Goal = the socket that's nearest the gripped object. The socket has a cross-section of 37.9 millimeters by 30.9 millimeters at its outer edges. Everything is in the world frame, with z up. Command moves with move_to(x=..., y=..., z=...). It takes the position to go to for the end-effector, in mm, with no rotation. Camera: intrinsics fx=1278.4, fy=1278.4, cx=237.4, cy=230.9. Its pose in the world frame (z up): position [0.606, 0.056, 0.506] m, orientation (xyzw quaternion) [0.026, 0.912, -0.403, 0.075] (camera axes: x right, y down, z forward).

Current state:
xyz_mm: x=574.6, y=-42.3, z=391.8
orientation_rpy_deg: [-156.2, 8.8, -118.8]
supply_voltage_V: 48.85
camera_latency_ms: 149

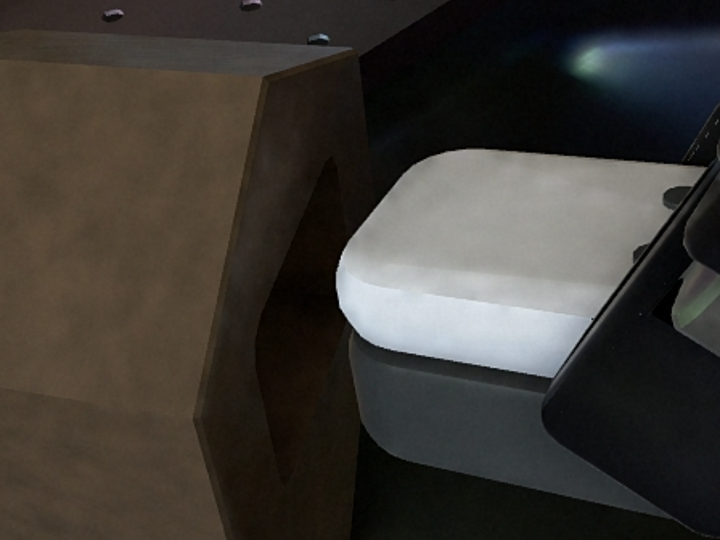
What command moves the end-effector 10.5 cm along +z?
move_to(x=574.6, y=-42.3, z=496.8)

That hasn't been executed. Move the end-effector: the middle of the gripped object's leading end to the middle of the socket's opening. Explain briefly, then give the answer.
Now at x=574.6, y=-42.3, z=391.8
Move by x=10.3, y=-6.4, z=-10.2
x: 574.6 + 10.3 = 584.9
y: -42.3 - 6.4 = -48.7
z: 391.8 - 10.2 = 381.6
Final answer: move_to(x=584.9, y=-48.7, z=381.6)

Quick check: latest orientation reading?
[-156.2, 8.8, -118.8]
